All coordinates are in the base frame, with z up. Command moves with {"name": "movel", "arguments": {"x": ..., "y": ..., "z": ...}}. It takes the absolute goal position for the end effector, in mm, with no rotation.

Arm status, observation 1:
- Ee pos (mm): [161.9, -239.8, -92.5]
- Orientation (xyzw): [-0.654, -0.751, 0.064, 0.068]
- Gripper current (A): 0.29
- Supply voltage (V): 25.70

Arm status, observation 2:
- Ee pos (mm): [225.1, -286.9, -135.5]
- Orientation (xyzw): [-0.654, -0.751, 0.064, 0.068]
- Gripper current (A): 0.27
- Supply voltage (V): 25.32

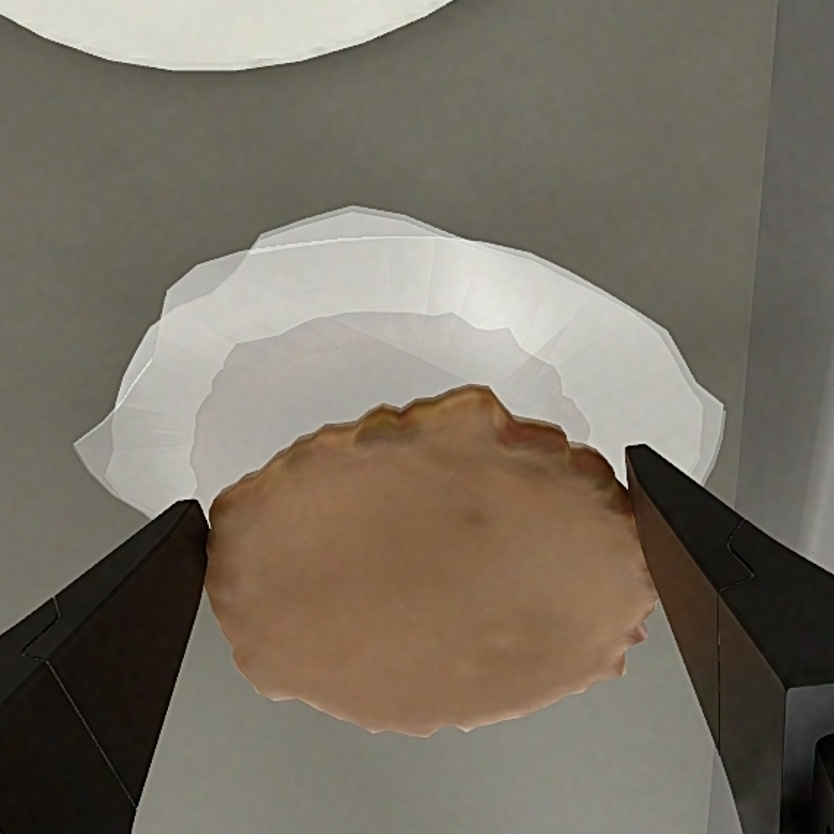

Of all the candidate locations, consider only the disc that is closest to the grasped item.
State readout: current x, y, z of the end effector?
[225.1, -286.9, -135.5]

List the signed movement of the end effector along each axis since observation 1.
[63.2, -47.1, -43.0]
